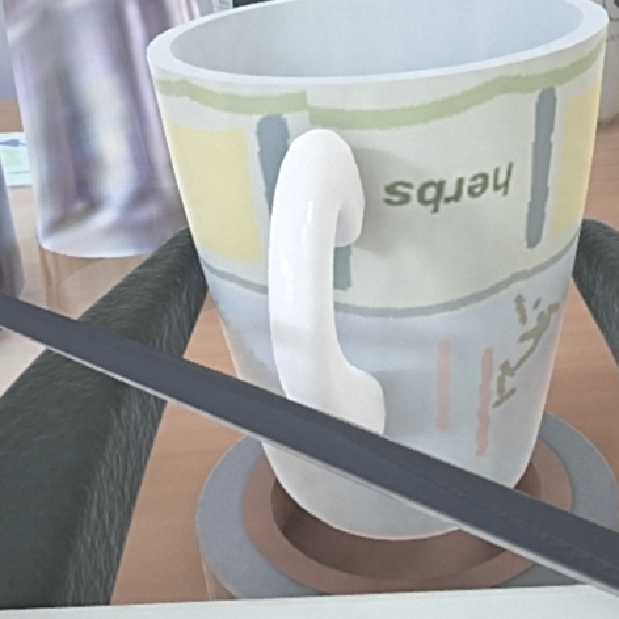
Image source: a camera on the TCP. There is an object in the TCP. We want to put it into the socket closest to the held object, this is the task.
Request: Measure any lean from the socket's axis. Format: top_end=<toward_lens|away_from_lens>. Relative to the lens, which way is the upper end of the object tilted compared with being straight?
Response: top_end=toward_lens
